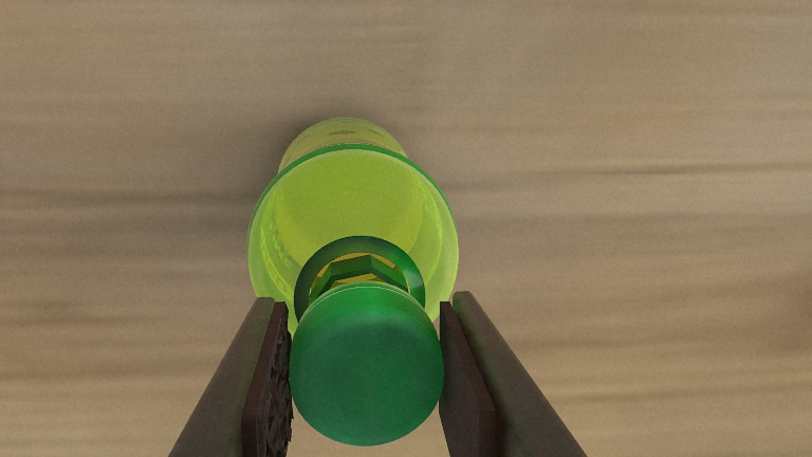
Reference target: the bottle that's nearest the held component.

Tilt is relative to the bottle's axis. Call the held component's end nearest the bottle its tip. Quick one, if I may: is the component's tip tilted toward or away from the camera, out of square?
Toward

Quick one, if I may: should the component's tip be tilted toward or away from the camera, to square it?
Away
